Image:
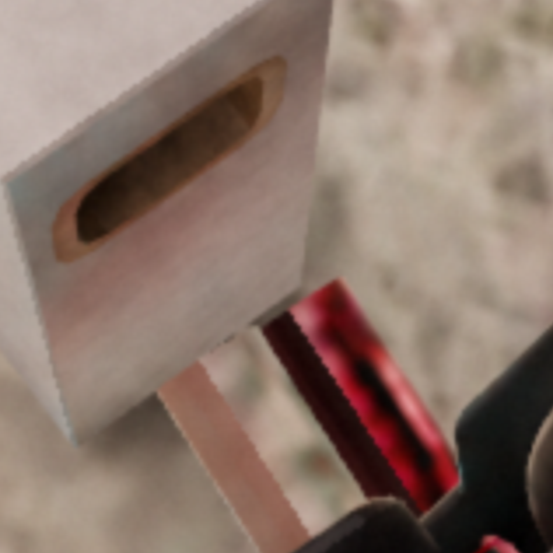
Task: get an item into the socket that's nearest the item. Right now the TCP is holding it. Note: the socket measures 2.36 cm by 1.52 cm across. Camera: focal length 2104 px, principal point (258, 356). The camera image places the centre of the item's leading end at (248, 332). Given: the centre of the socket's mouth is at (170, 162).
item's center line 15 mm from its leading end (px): (325, 452)
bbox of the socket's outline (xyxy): [75, 76, 264, 244]
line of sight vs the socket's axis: 72°
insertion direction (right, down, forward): [-0.61, -0.76, 0.21]
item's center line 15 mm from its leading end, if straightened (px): (336, 442)
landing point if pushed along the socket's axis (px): (159, 220)
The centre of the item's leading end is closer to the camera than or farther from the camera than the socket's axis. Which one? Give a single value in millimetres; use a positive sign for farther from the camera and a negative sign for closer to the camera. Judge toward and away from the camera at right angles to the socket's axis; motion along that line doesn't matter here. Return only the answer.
13.5
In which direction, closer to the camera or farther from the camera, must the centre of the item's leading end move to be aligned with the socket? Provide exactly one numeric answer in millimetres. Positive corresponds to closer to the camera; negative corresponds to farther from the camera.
13.5
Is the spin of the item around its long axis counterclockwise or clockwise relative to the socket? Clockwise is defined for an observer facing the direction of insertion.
clockwise
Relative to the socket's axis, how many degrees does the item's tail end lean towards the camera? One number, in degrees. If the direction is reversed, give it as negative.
-10
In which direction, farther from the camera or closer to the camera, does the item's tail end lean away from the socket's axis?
farther
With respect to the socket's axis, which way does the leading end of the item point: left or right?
right
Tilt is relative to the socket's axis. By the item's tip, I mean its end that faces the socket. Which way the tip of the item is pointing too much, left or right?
It points too much to the right.
